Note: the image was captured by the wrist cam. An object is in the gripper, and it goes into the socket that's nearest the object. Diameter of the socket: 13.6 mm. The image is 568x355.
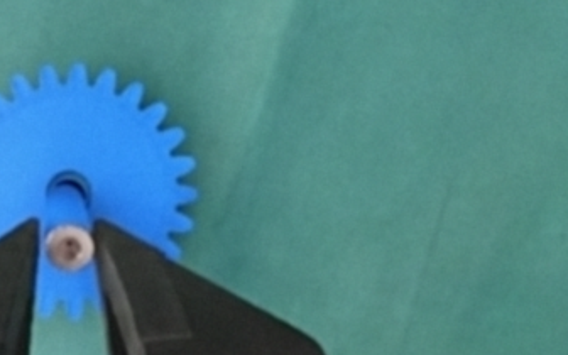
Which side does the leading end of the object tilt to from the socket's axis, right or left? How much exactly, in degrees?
2° left
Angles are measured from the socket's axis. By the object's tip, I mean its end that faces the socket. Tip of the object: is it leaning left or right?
Left.
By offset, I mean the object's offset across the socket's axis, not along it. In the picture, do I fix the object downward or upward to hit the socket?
Fix it upward in the picture.
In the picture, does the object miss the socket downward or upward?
It misses downward in the picture.
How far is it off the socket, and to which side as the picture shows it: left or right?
1 mm to the left
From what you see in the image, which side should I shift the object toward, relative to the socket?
The right
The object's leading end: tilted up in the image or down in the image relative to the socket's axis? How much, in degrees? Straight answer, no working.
13° up
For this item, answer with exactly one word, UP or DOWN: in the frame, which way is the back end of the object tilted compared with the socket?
DOWN
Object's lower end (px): [64, 203]
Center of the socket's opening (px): [68, 193]
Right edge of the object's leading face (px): [83, 203]
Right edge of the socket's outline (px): [90, 193]
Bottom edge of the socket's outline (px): [68, 214]
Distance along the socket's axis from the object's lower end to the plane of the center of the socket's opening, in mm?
Hard to tell when looking along the axis: roughly 0 to 15 mm. A look from the side would help.
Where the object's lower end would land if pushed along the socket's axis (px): [64, 203]
